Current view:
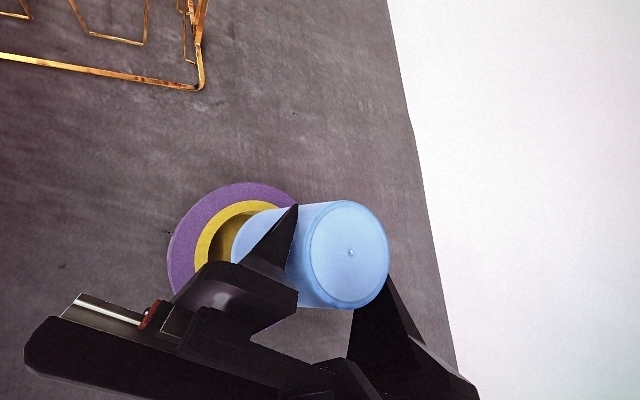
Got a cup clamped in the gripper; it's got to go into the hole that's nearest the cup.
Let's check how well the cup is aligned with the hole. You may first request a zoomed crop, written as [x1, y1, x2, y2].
[100, 100, 400, 400]
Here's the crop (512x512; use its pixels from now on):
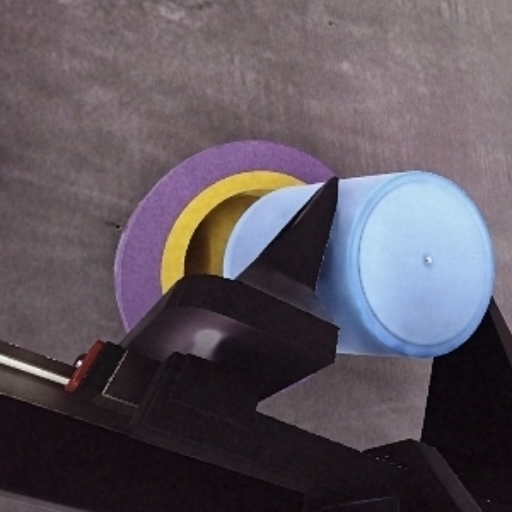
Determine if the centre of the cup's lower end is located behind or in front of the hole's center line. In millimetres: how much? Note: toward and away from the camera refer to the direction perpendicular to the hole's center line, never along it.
Behind, 13 mm
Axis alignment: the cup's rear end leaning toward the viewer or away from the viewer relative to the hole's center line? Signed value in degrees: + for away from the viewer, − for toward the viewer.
-3
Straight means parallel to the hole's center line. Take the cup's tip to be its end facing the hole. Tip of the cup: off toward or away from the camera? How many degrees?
Away, 3°
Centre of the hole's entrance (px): [265, 263]
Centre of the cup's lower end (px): [305, 263]
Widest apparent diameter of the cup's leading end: 164 px
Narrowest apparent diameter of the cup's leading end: 150 px
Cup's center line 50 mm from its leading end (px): [347, 262]
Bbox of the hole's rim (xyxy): [184, 189, 332, 343]
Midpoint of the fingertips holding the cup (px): [401, 224]
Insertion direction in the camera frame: [-0.55, 0.16, 0.82]
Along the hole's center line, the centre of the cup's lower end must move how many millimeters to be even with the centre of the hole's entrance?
Unclear from this far: about 18 to 43 mm. A closer look would help.
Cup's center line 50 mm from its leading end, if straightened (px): [353, 267]
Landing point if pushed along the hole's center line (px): [288, 262]
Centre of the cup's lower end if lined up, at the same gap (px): [281, 264]
